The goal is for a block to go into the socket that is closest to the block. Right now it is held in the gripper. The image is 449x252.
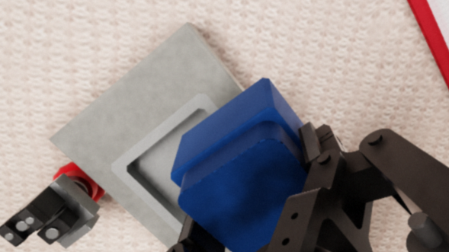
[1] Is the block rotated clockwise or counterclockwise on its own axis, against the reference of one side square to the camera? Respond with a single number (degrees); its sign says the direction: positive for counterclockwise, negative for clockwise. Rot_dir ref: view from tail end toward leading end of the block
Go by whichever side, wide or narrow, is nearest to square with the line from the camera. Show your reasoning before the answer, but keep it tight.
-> Across its leading end, its midline runs from (215, 172) to (298, 117)
Square to the camera, that would run from (203, 149) to (307, 142)
So it's rolled about 33° counterclockwise
=> 33
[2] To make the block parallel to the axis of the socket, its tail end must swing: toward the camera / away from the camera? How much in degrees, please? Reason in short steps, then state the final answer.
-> Leading end at (255, 146)
50 mm back along its center line: (259, 204)
If it were straight, that would be at (266, 183)
The difference has a component of 22.0 px away from the camera
At about 2.07 px/mm, that's 22.0 / 2.07 = 10.6 mm
Its tail end leans asin(10.6 / 50) = 12° that way, so its leading end points toward the camera
=> toward, 12°
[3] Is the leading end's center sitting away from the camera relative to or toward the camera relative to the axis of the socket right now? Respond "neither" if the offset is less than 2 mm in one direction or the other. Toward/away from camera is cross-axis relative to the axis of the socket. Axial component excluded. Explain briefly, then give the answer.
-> Leading end at (255, 146), socket at (197, 174)
Gap along the axis ≈ 16.6 mm
Pushed straight in, it lands at (252, 137)
Its miss has a component of 35.6 px toward the camera
Scale that way ≈ 1.51 px/mm
Offset = 35.6 / 1.51 = 23.6 mm
=> toward
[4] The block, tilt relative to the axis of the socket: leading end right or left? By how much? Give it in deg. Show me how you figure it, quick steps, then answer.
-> Leading end at (255, 146)
50 mm back along its center line: (259, 204)
If it were straight, that would be at (266, 183)
The difference has a component of 6.7 px left
At about 2.29 px/mm, that's 6.7 / 2.29 = 2.9 mm
Its tail end leans asin(2.9 / 50) = 3° that way, so its leading end points right
=> right, 3°
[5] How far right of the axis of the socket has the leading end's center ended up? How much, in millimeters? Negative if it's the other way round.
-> 34.8
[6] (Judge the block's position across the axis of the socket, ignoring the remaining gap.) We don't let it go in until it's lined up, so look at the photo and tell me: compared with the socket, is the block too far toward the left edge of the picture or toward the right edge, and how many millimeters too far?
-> Toward the right edge, 34.8 mm
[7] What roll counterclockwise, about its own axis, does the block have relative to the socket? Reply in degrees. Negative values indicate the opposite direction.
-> 0
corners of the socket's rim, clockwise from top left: (123, 168), (201, 105), (266, 180), (193, 235)
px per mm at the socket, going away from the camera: 1.5
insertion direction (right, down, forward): [-0.11, -0.32, 0.94]
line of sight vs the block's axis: 31°
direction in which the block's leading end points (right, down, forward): [-0.05, -0.51, 0.86]
